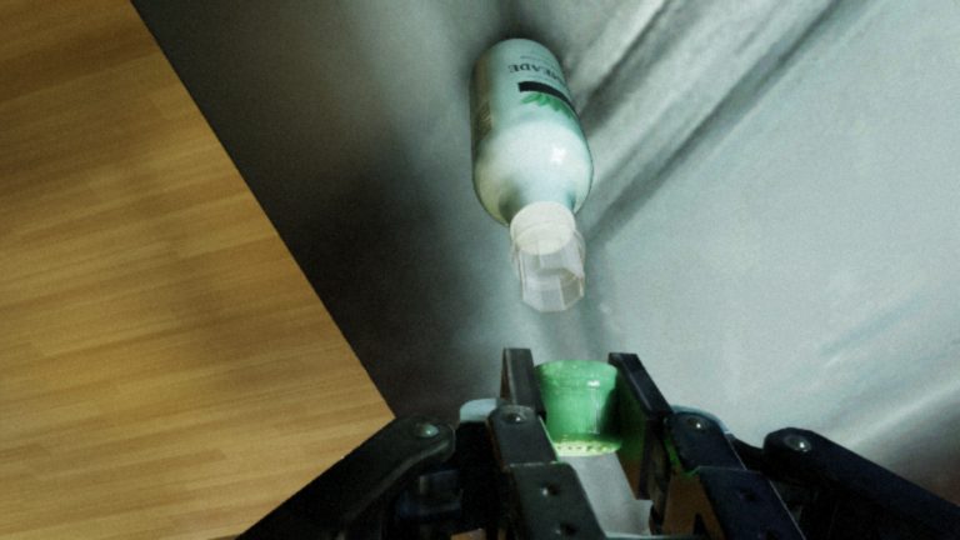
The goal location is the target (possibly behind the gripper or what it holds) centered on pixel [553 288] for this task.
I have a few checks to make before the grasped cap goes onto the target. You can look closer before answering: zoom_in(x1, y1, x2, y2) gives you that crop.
zoom_in(420, 220, 710, 510)
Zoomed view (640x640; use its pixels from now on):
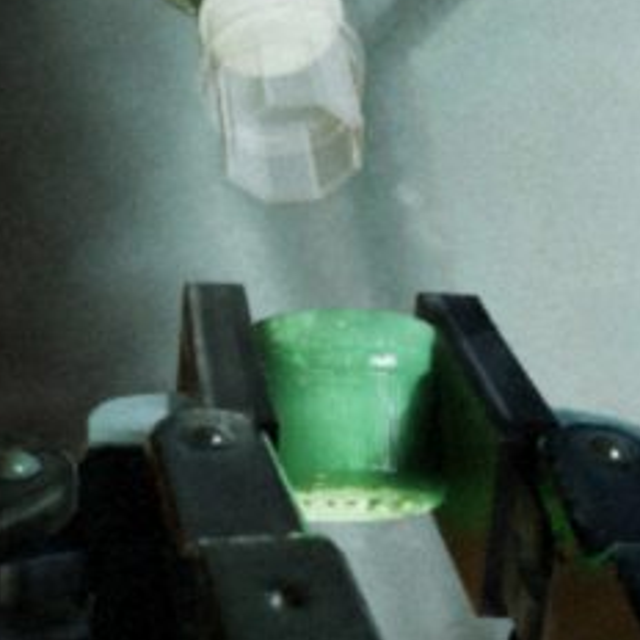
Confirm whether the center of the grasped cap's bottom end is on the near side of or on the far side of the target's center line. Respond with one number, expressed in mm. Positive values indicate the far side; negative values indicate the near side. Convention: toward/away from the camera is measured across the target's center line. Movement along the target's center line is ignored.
0.3
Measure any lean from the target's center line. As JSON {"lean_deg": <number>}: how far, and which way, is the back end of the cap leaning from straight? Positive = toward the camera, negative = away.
{"lean_deg": -23}
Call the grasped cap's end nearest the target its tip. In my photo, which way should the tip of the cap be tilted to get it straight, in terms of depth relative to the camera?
Away from the camera
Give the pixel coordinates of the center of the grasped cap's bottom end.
(332, 339)
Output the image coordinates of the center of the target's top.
(294, 151)
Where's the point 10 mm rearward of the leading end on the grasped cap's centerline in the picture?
(337, 421)
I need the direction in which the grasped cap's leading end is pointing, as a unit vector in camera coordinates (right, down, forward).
[0.01, -0.90, 0.44]
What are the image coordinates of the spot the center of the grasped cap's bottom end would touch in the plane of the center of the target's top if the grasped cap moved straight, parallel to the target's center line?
(297, 152)
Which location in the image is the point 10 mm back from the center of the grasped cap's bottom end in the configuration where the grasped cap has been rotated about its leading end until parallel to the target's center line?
(344, 405)
